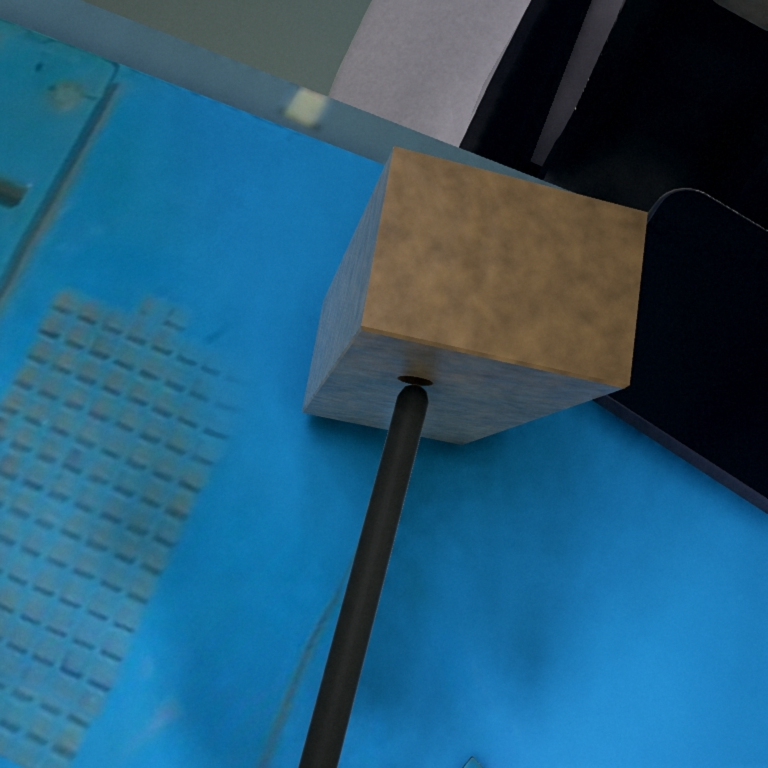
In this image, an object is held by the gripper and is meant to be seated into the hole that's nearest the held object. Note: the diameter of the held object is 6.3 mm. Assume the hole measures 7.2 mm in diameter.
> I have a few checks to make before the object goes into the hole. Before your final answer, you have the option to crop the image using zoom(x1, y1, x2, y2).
zoom(320, 370, 510, 560)
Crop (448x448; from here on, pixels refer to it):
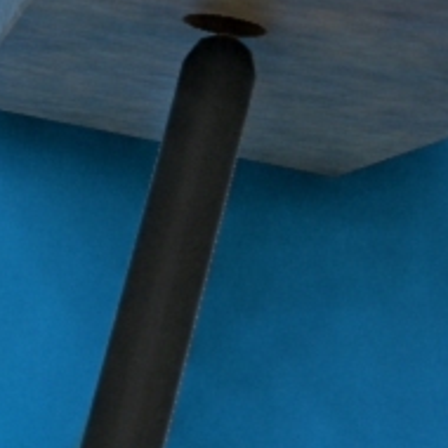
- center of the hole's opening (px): (224, 25)
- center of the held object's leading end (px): (227, 38)
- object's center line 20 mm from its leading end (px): (170, 261)
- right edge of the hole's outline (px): (267, 32)
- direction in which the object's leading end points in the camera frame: [0.25, -0.90, 0.37]
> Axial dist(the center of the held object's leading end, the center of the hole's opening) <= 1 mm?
yes
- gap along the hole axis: 1 mm
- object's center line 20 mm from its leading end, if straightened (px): (189, 272)
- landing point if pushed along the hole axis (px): (228, 32)
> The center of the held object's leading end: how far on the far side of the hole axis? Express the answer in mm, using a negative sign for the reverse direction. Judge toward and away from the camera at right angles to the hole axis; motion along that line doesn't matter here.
2
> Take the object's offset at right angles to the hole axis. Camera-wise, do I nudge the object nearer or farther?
nearer
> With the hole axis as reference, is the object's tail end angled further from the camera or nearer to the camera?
nearer
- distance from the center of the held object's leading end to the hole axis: 2 mm
